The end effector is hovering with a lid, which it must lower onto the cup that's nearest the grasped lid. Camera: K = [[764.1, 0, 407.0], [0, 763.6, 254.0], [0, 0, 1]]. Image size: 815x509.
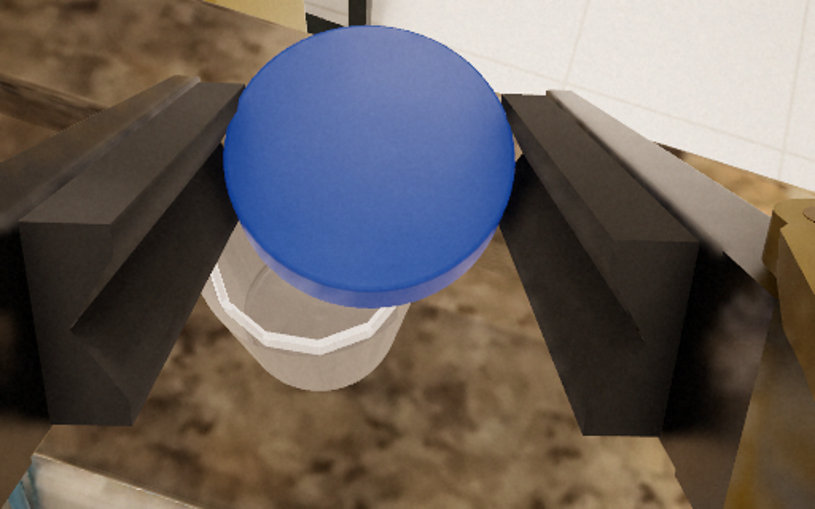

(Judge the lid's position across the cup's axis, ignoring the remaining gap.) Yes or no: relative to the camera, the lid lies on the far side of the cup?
Yes
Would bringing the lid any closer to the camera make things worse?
No
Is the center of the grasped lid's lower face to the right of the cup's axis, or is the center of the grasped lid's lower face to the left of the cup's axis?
Right
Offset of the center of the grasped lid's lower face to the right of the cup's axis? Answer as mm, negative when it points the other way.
11.0
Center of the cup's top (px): [310, 243]
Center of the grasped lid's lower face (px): [370, 175]
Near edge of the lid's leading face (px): [377, 308]
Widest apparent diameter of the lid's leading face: 272 px
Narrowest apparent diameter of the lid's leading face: 250 px
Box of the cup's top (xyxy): [206, 150, 414, 345]
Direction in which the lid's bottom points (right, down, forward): [-0.05, 0.30, 0.95]
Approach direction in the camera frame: [-0.07, 0.32, 0.94]
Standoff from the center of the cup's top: 19.5 mm
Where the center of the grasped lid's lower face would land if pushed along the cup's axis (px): [368, 218]
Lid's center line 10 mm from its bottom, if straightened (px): [372, 148]
